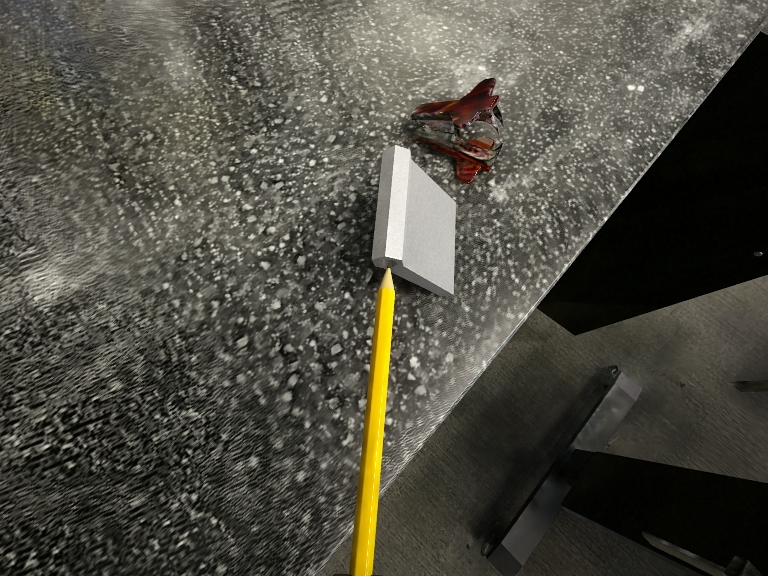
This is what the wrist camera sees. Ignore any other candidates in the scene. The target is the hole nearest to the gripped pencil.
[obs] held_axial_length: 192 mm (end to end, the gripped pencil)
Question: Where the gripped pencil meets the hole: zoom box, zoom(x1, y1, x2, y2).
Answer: zoom(330, 240, 430, 340)
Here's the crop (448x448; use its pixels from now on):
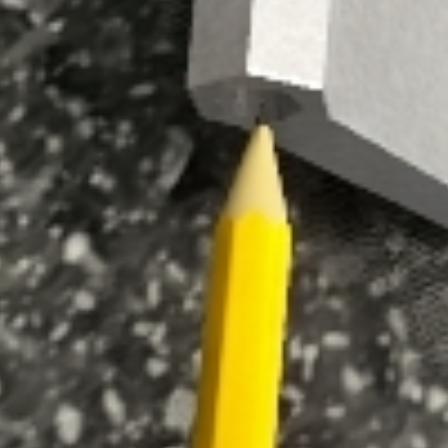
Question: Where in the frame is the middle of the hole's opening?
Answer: (259, 104)
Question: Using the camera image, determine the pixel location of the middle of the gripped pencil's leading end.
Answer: (264, 102)
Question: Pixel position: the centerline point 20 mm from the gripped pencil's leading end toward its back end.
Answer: (247, 289)
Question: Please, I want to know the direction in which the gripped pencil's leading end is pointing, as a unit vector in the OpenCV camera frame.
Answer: [0.09, -0.92, 0.39]
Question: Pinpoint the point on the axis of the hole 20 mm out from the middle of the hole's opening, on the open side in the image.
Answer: (243, 294)
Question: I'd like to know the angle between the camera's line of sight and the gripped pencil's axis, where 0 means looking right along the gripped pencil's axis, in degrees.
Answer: 63
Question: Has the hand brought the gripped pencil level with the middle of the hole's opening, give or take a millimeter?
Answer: Yes
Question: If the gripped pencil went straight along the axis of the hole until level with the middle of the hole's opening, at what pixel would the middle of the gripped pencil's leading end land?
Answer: (264, 98)
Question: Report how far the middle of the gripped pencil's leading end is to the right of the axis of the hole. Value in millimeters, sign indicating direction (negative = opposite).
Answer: +0.4
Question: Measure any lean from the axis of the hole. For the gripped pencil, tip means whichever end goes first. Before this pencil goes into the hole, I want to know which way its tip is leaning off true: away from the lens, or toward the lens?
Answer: Away from the lens
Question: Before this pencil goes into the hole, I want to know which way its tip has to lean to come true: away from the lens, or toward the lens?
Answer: Toward the lens
